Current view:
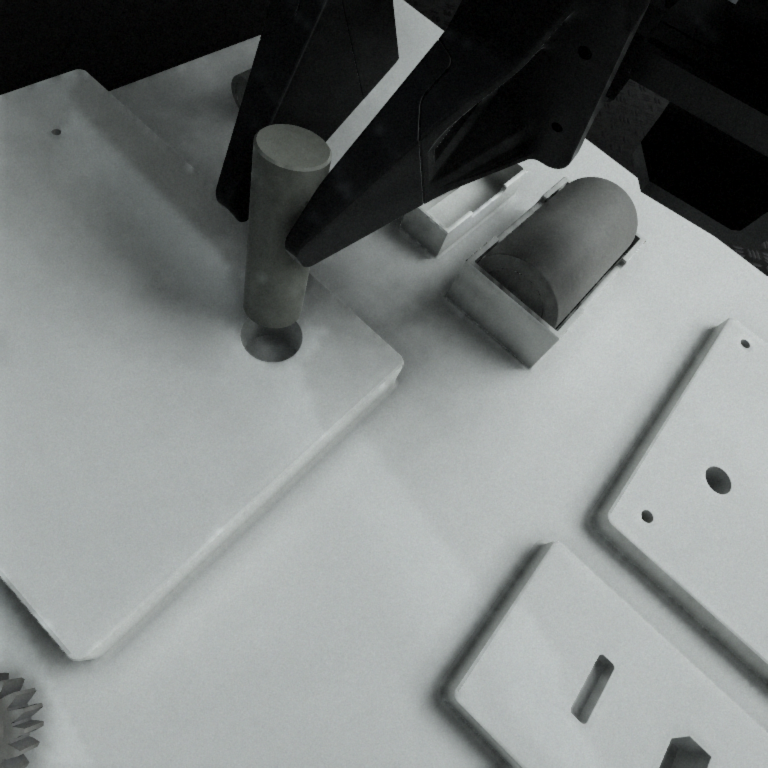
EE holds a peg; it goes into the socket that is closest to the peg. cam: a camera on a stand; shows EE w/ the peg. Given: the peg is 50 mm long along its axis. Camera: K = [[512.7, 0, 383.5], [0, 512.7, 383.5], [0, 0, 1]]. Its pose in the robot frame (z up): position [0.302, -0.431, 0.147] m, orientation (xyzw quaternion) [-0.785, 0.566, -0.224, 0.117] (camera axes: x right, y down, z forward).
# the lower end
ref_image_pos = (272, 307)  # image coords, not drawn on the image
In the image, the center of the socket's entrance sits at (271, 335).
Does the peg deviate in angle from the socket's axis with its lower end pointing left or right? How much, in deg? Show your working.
Lower end at (272, 307)
30 mm back along its center line: (283, 221)
If it were straight, that would be at (276, 234)
The difference has a component of 6.7 px right
At about 4.38 px/mm, that's 6.7 / 4.38 = 1.5 mm
Its top leans asin(1.5 / 30) = 3° that way, so its lower end points left
=> 3° left
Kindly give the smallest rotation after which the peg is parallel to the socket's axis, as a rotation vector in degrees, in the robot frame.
[0, -9, 0]
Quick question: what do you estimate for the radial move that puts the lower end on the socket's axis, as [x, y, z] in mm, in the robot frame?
[-7.0, -2.6, 0.0]
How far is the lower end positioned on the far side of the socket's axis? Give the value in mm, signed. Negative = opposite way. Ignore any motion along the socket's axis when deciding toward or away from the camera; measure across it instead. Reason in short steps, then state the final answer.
Lower end at (272, 307), socket at (271, 335)
Gap along the axis ≈ 2.9 mm
Pushed straight in, it lands at (272, 313)
Its miss has a component of 22.2 px away from the camera
Scale that way ≈ 2.98 px/mm
Offset = 22.2 / 2.98 = 7.4 mm
=> 7.4
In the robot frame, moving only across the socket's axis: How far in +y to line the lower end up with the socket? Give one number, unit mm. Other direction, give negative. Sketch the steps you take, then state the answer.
Move right ≈ 0.2 mm, along [0.31, -0.95, 0.00]
Move away from the camera ≈ -7.5 mm, along [0.95, 0.31, 0.00]
y: 0.2 × -0.95 + -7.5 × 0.31 = -2.5 mm
=> -2.5
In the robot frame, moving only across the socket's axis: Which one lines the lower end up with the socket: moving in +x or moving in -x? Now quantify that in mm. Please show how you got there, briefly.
Move right ≈ 0.2 mm, along [0.31, -0.95, 0.00]
Move away from the camera ≈ -7.5 mm, along [0.95, 0.31, 0.00]
x: 0.2 × 0.31 + -7.5 × 0.95 = -7.1 mm
=> 7.1 mm -x
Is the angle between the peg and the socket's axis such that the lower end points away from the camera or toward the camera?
Toward
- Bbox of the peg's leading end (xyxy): [243, 286, 301, 329]
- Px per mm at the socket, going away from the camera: 3.1
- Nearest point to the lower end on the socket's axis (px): (272, 330)
